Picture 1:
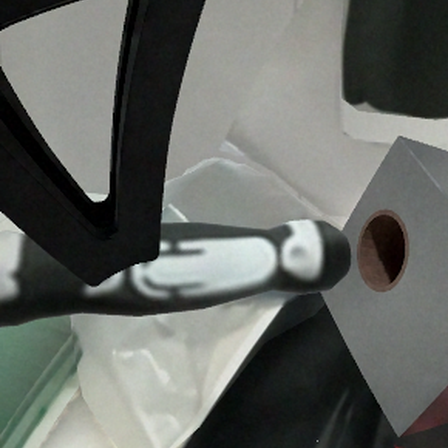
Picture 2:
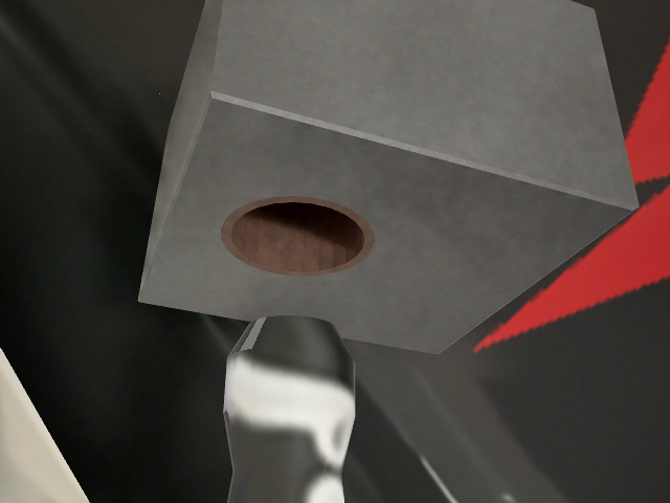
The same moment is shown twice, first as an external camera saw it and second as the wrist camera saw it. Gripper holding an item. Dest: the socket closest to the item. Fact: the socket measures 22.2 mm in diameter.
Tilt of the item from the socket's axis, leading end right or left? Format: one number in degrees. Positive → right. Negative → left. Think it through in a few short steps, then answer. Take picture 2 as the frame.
Leading end at x=292, y=328
20 mm back along its center line: x=287, y=457
If it were straight, that would be at x=285, y=454
The difference has a component of 2.7 px right
At about 6.8 px/mm, that's 2.7 / 6.8 = 0.4 mm
Its rear end leans asin(0.4 / 20) = 1° that way, so its leading end points left
Answer: -1
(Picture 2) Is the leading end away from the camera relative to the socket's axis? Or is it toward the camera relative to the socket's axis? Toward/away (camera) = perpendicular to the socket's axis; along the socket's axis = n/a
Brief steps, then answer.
Picture 2: leading end at x=292, y=328, socket at x=297, y=239
Picture 1: leading end at x=338, y=254, socket at x=381, y=250
Let g be the gap along the axis, d the offset away from picture 2's camera, and s the offset to the right in picture 2
s ≈ -0.1 mm
In picture 2 it looks 14.1 mm out along the axis: 0.86 g + 0.52 d = 14.1
In picture 1 it looks 2.0 mm across the axis (down is positive): 0.92 d + 0.4 s = 2.0
Solving: g = 15.1 mm, d = 2.2 mm
Answer: away
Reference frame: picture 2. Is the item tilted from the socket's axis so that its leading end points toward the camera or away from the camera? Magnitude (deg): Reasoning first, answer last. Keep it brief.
Leading end at x=292, y=328
20 mm back along its center line: x=287, y=457
If it were straight, that would be at x=285, y=454
The difference has a component of 5.1 px away from the camera
At about 1.76 px/mm, that's 5.1 / 1.76 = 2.9 mm
Its rear end leans asin(2.9 / 20) = 8° that way, so its leading end points toward the camera
Answer: 8 degrees toward
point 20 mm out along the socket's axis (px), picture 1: x=326, y=245
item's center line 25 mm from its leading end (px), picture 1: x=258, y=260
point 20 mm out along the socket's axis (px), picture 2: x=291, y=351
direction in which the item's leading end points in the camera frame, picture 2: [0.01, -0.93, 0.37]
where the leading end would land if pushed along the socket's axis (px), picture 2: x=297, y=246
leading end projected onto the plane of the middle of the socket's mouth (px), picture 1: x=378, y=257
